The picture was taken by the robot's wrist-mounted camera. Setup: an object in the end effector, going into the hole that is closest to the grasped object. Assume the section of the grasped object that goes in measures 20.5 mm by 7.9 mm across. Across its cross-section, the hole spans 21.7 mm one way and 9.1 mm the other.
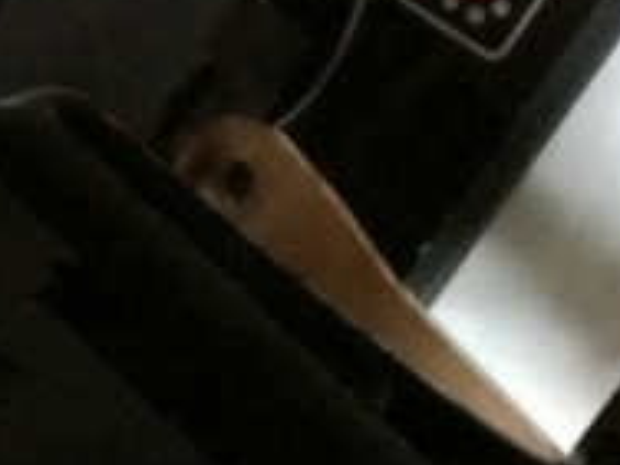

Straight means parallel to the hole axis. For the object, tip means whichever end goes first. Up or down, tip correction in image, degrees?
Down 11°

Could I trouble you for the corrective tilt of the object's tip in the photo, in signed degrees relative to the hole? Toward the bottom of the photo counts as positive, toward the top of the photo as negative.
+11°

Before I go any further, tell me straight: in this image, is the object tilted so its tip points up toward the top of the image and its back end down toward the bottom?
Yes
